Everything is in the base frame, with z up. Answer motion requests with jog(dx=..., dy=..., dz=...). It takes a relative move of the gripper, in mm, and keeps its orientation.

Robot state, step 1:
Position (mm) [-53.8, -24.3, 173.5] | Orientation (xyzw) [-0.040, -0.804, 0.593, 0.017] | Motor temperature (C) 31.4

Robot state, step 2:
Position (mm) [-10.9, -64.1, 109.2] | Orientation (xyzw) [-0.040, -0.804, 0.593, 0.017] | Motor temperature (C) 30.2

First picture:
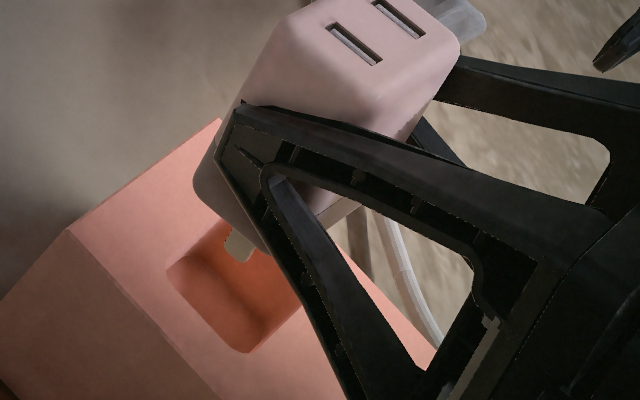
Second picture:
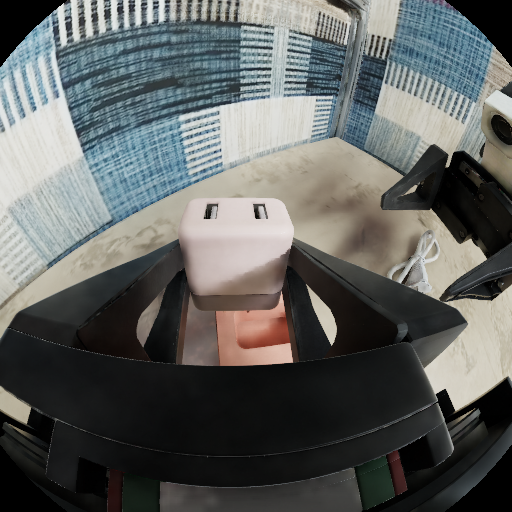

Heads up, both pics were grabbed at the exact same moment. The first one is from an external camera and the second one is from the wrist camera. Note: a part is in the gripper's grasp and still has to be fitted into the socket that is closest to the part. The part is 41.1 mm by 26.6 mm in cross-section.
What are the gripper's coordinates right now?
[-10.9, -64.1, 109.2]
